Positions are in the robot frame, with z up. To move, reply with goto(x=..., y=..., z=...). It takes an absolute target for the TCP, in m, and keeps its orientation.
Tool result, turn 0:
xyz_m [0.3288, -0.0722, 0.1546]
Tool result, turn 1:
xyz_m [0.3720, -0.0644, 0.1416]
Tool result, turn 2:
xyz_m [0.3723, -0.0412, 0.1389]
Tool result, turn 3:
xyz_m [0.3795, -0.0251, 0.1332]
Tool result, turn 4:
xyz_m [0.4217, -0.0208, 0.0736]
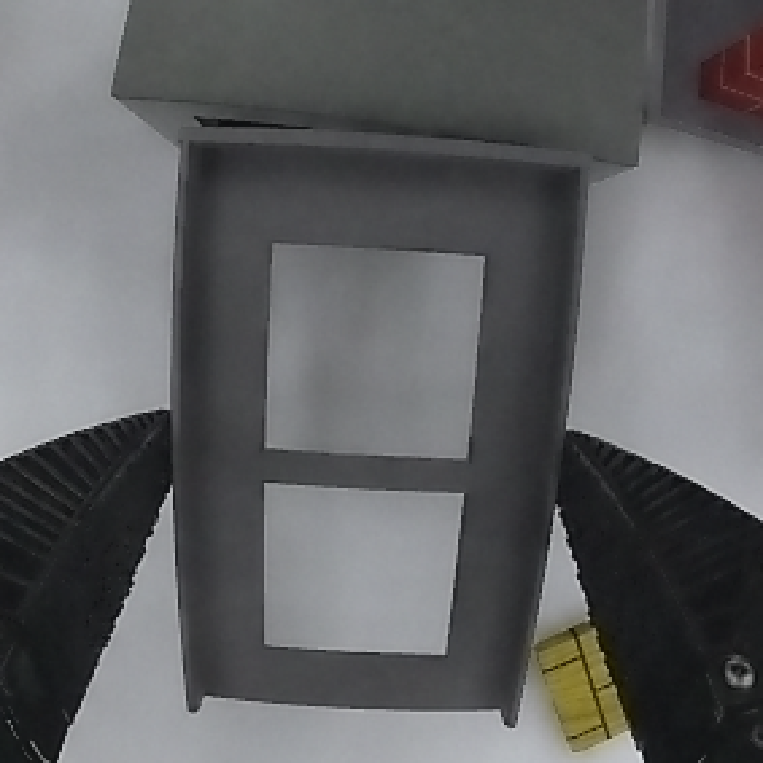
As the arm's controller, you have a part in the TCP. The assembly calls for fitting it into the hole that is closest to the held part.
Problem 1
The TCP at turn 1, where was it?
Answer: [0.3720, -0.0644, 0.1416]
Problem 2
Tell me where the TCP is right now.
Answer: [0.4217, -0.0208, 0.0736]
